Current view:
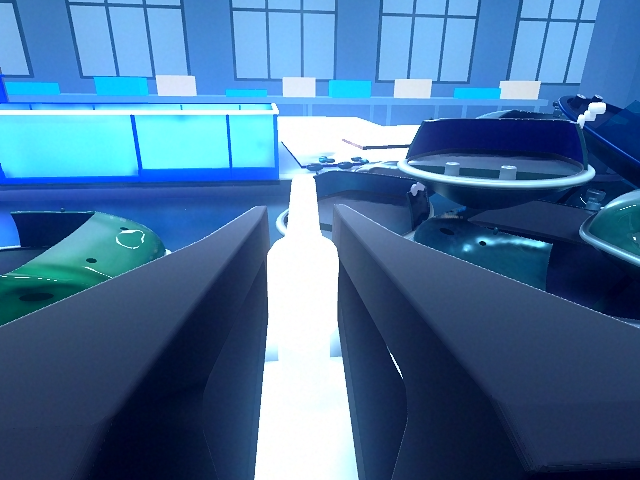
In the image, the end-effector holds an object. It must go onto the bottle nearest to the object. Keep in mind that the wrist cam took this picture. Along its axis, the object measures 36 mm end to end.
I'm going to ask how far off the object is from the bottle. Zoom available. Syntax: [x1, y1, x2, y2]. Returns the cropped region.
[210, 160, 480, 430]
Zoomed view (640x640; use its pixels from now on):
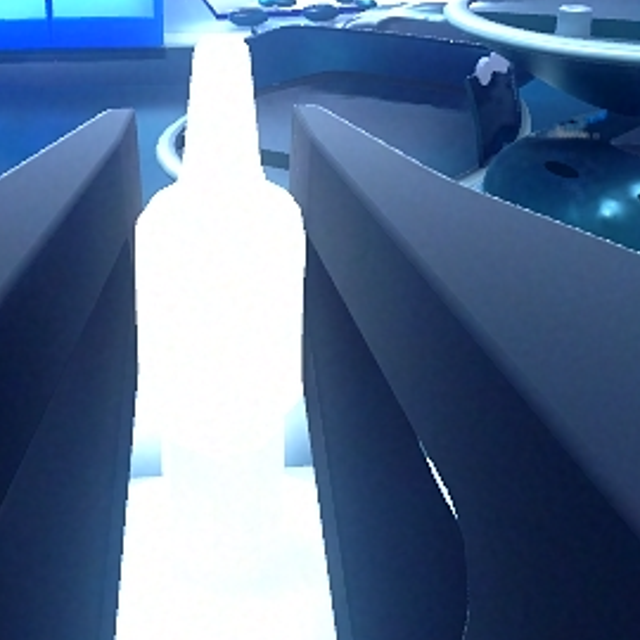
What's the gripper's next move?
Swing the object's upper end 2.1° away from the viewer, pivoting on its lower end. Then slide it straight on.
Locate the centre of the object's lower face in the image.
[221, 381]
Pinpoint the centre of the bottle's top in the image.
[221, 417]
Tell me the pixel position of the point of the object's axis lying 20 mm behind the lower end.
[216, 205]
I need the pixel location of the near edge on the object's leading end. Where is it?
[221, 434]
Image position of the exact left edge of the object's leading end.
[138, 383]
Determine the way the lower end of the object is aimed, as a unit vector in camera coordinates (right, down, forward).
[0.01, 0.92, 0.40]
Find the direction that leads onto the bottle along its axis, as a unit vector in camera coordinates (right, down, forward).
[-0.01, 0.93, 0.37]
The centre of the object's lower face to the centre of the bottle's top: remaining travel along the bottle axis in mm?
4 mm
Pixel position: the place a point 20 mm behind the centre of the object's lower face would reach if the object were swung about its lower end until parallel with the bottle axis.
[220, 201]
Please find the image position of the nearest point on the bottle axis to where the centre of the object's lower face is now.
[221, 381]
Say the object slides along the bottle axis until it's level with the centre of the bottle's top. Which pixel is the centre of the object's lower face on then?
[221, 417]
